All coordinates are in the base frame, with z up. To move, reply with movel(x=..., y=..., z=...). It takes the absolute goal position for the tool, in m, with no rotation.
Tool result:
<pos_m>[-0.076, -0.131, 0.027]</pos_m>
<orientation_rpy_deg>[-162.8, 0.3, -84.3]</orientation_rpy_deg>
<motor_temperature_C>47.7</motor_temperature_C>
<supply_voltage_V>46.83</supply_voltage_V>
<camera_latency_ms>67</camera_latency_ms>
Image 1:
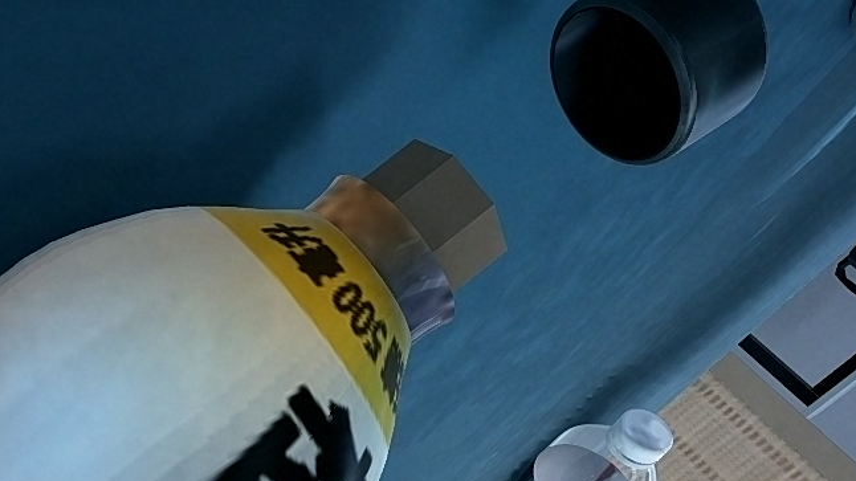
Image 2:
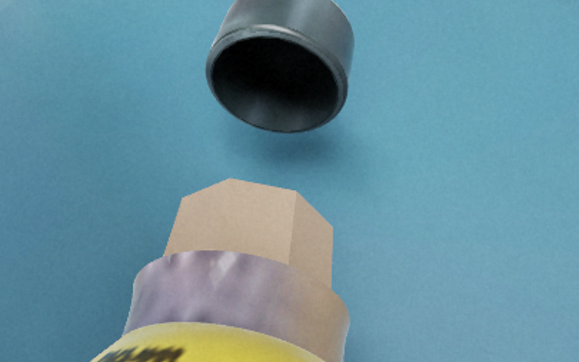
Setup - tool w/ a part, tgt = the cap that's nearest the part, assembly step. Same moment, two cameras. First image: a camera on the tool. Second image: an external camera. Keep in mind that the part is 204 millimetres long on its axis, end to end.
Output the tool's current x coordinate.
-0.076 m

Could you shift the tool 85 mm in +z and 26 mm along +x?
movel(x=-0.050, y=-0.131, z=0.112)
